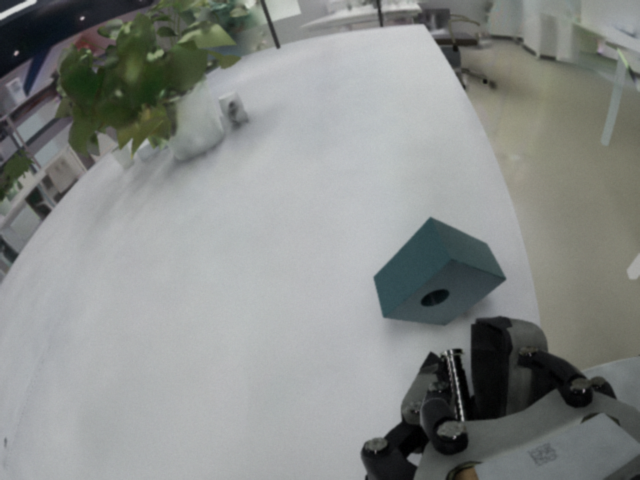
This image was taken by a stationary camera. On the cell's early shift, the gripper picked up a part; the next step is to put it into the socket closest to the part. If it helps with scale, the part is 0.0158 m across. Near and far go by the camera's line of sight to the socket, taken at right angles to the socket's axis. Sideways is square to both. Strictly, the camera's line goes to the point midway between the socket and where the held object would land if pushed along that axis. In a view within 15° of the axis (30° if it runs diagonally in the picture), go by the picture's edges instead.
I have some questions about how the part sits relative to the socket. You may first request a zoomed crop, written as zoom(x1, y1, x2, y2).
zoom(330, 250, 560, 480)
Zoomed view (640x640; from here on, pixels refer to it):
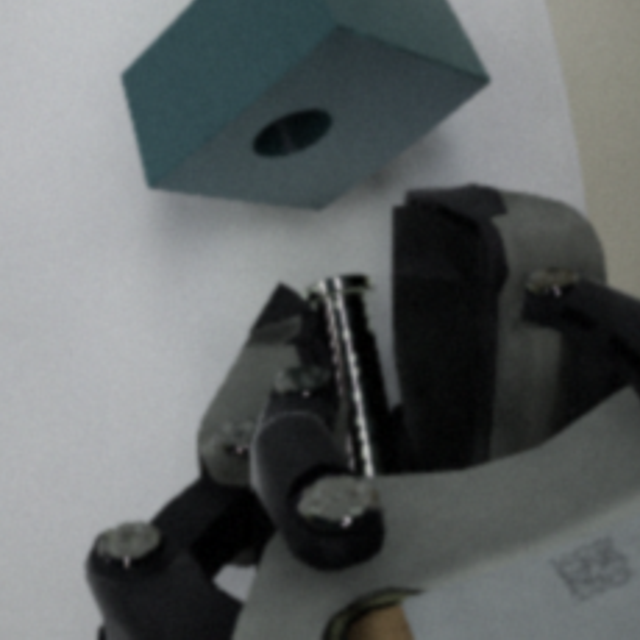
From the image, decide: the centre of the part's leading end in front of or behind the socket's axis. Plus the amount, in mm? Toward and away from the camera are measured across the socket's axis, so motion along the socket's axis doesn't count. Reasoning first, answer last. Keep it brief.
Leading end at (334,289), socket at (292,134)
Gap along the axis ≈ 33.0 mm
Pushed straight in, it lands at (289,151)
Its miss has a component of 15.0 px away from the viewer
Scale that way ≈ 2.04 px/mm
Offset = 15.0 / 2.04 = 7.4 mm
Answer: behind, 7.4 mm
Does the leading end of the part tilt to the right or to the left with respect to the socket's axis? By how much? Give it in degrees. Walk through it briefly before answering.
Leading end at (334,289)
30 mm back along its center line: (361,432)
If it were straight, that would be at (374,429)
The difference has a component of 13.9 px to the left
At about 5.38 px/mm, that's 13.9 / 5.38 = 2.6 mm
Its tail end leans asin(2.6 / 30) = 5° that way, so its leading end points to the right
Answer: right, 5 degrees
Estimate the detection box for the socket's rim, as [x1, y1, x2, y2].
[252, 109, 332, 157]
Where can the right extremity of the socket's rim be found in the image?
(332,118)
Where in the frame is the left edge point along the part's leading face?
(296,299)
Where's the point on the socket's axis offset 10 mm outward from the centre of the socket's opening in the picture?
(307,174)
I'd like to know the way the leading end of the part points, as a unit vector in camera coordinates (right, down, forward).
[0.01, -0.72, 0.69]
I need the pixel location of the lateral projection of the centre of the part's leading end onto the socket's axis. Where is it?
(340,276)
